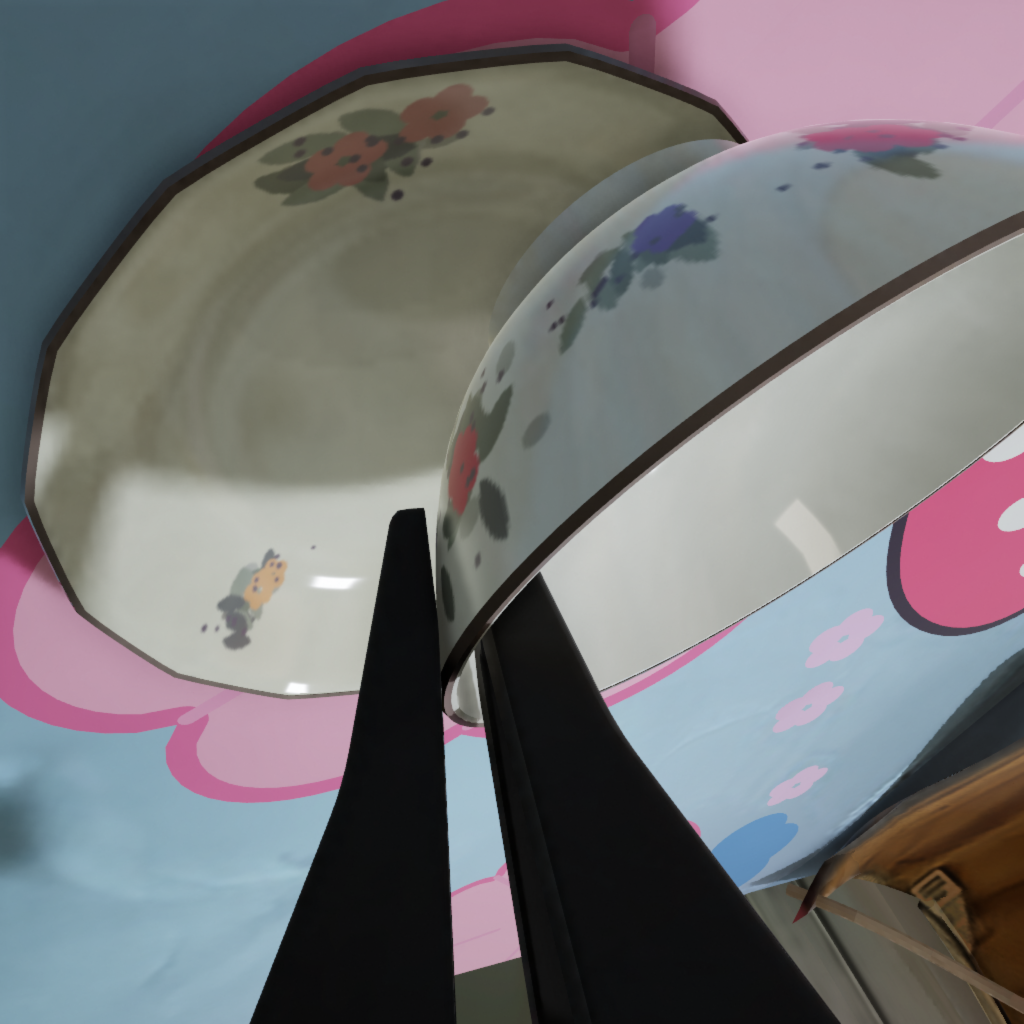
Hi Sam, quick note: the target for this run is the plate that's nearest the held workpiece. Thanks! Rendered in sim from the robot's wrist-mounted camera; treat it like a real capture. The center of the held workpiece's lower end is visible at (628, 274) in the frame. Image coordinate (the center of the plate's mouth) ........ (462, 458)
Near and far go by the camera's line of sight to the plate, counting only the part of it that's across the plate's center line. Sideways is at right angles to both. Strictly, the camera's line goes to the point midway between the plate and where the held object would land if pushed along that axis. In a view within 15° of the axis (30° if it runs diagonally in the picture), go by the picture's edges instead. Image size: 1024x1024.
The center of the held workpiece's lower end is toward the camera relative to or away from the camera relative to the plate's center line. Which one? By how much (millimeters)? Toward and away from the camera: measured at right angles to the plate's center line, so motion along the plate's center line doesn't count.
17.6 mm toward
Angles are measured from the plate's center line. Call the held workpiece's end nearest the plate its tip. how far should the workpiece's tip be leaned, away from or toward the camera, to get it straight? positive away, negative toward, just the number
+17°
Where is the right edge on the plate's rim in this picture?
(786, 235)
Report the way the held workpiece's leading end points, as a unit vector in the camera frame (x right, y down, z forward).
[-0.49, -0.80, 0.36]
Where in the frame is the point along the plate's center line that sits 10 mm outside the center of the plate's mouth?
(488, 504)
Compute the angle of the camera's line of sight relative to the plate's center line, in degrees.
48
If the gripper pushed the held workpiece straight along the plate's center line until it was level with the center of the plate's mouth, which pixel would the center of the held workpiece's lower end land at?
(605, 248)
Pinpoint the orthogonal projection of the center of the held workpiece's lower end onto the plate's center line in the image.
(478, 487)
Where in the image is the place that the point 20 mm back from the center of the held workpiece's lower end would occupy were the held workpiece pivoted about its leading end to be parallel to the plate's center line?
(711, 370)
